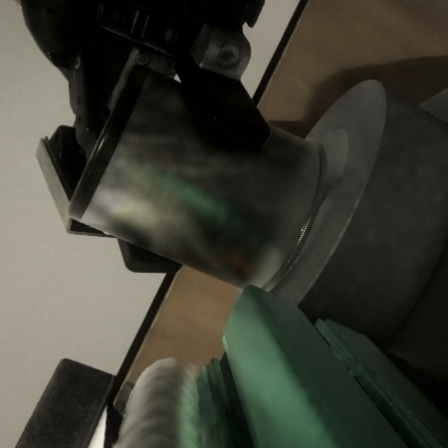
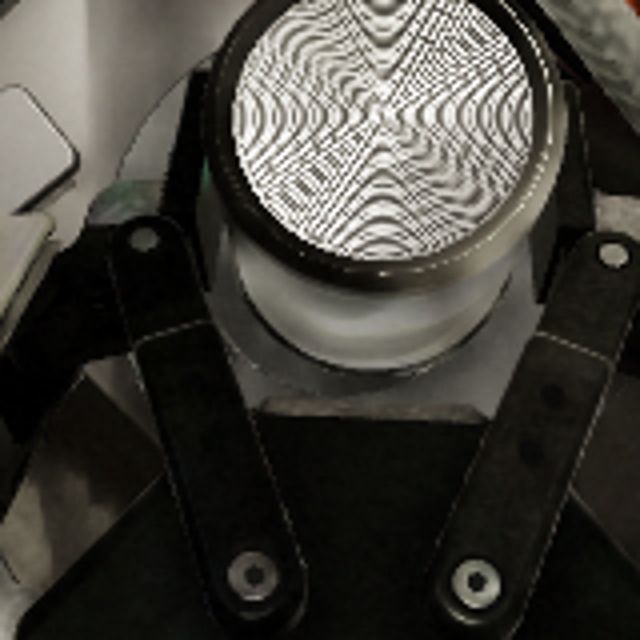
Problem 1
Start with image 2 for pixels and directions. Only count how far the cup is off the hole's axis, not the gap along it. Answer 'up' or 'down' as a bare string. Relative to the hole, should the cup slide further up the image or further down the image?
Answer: down

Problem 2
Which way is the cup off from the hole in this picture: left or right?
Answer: right

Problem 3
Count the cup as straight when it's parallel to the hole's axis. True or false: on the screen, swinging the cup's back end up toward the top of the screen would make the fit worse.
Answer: True

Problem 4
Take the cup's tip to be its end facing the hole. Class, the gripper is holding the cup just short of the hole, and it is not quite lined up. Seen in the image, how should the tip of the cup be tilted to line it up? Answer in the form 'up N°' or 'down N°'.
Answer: up 6°

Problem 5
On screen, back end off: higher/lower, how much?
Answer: Higher, 6°
